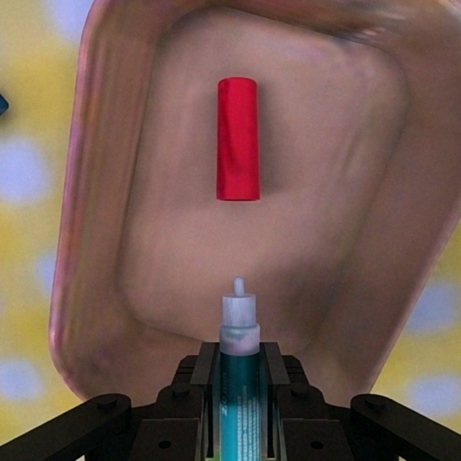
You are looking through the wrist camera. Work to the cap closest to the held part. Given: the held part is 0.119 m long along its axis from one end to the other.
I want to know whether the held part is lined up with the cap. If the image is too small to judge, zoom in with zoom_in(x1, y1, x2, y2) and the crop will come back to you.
zoom_in(150, 170, 380, 400)
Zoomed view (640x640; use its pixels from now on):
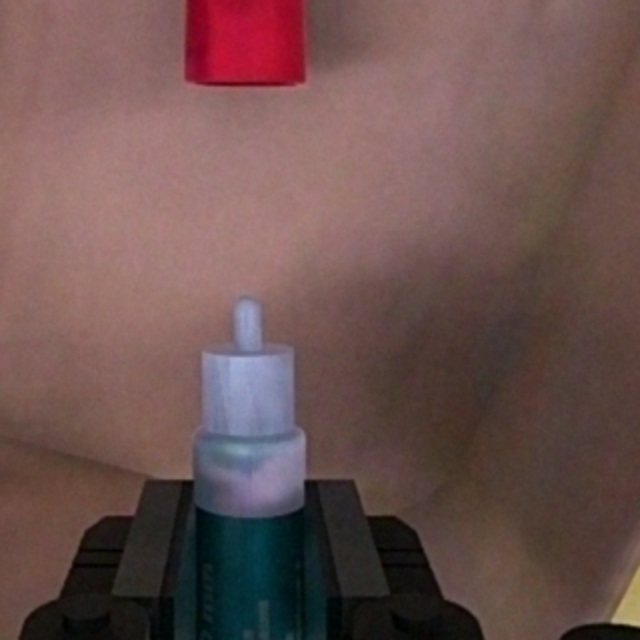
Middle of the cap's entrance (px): (245, 83)
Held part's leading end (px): (246, 295)
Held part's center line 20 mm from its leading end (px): (248, 444)
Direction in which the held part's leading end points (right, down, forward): [-0.01, -1.00, 0.01]
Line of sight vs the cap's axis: 87 degrees
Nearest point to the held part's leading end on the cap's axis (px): (246, 296)
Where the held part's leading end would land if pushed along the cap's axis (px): (246, 84)
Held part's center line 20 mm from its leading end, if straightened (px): (247, 443)
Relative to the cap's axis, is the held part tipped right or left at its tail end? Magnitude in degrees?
0 degrees
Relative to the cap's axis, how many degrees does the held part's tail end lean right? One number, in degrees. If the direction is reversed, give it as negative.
0
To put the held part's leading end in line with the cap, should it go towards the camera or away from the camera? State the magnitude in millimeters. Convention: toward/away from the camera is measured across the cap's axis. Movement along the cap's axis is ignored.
Hard to tell from this view: somewhere between 8.0 mm towards and 15.0 mm away. I'd look again from closer, or from another side.
